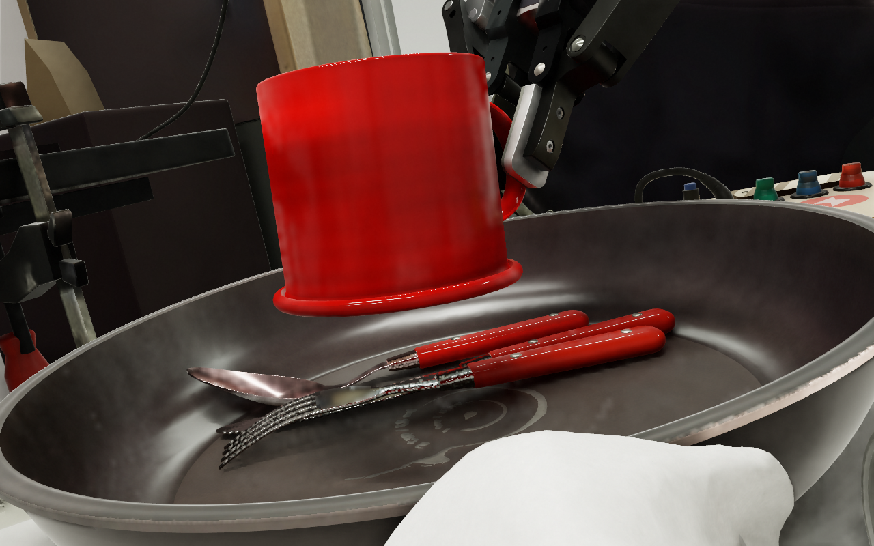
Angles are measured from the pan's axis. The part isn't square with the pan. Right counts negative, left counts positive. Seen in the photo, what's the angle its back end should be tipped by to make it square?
4°

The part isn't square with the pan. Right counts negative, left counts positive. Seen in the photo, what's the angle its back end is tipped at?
-4°

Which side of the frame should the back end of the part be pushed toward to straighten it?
Left

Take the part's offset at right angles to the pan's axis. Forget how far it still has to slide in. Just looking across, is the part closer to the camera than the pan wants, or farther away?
closer

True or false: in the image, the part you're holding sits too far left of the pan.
True

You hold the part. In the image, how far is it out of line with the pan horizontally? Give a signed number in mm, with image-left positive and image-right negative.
+12.8 mm

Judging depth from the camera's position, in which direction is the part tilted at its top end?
Away from the camera's position

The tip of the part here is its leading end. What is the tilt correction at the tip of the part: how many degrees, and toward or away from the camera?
3° away from the camera
